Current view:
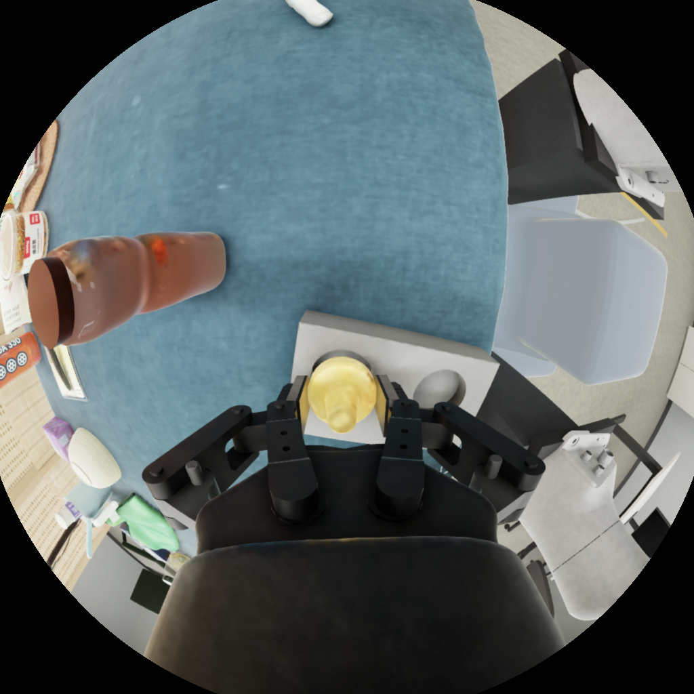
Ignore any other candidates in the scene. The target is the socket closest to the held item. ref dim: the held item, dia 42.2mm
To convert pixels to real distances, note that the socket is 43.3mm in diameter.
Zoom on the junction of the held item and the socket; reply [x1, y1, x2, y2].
[240, 330, 410, 500]
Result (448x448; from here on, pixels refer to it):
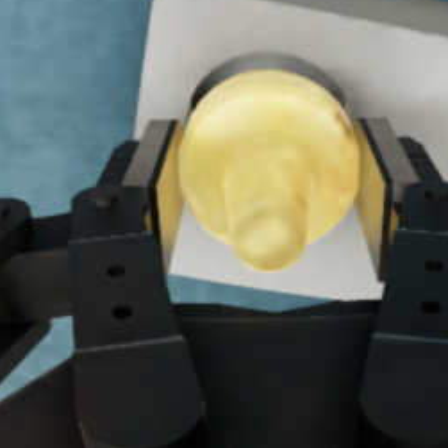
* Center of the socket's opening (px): x=267, y=129
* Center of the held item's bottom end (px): x=268, y=152
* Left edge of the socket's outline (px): x=183, y=127
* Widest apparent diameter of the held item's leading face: 170 px
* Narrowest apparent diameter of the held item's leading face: 160 px
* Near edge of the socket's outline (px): x=268, y=51
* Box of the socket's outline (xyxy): [185, 51, 351, 198]
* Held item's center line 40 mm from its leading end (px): x=269, y=223
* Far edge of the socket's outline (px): x=266, y=198
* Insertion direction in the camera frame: [-0.01, -0.37, 0.93]
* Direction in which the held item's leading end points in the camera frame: [-0.02, -0.18, 0.98]
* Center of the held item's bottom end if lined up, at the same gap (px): x=267, y=151
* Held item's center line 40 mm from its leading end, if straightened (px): x=267, y=257
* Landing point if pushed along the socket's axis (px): x=268, y=130
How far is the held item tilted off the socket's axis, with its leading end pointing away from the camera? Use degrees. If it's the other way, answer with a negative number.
11
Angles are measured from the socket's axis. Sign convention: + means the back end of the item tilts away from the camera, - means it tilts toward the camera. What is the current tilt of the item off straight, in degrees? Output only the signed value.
-11
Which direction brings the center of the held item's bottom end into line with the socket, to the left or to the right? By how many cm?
Left, 0.04 cm
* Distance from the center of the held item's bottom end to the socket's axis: 0.04 cm
